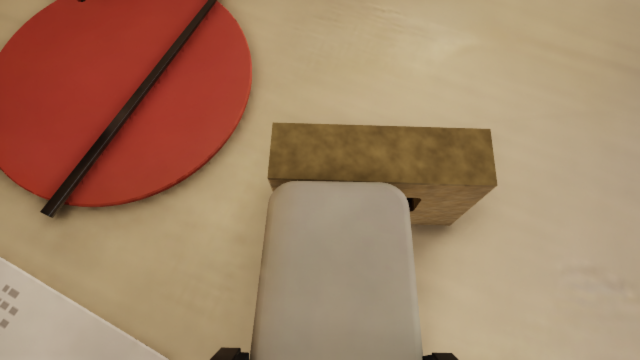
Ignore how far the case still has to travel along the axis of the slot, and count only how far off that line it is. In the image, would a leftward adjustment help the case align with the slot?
No

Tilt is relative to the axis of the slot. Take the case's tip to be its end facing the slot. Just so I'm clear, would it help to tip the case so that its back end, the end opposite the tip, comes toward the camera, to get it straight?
No

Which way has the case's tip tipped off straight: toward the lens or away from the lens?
Away from the lens, by 11°.

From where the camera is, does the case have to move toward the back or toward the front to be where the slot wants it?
back

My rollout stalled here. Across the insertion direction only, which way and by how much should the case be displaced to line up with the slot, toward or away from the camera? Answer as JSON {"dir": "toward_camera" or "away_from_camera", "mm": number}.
{"dir": "away_from_camera", "mm": 26.8}

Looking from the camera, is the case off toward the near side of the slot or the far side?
Near side
